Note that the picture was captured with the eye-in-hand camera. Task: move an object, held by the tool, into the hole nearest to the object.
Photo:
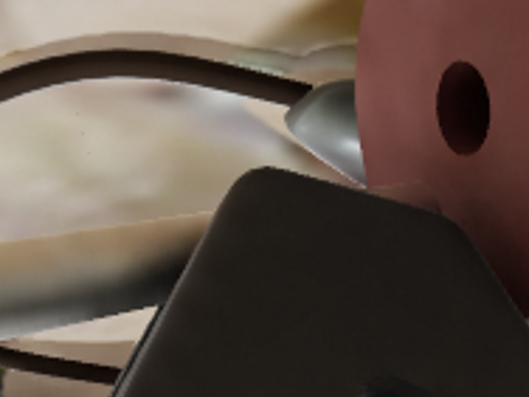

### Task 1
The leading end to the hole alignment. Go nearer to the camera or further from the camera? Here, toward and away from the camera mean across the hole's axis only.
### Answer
nearer
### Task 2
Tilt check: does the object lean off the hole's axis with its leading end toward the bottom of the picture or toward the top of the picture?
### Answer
up
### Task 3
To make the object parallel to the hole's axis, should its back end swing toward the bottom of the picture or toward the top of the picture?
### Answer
up
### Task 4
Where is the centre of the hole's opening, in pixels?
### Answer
(462, 108)
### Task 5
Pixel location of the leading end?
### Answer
(423, 213)
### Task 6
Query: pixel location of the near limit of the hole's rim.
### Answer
(490, 103)
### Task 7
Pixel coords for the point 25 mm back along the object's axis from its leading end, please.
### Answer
(36, 284)
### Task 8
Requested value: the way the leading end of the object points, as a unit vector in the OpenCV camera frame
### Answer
[0.89, -0.17, 0.43]
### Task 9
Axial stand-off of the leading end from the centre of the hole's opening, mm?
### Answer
2 mm
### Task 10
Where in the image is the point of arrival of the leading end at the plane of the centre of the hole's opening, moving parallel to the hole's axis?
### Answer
(450, 209)
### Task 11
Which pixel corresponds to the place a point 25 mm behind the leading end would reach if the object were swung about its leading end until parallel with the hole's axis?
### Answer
(34, 265)
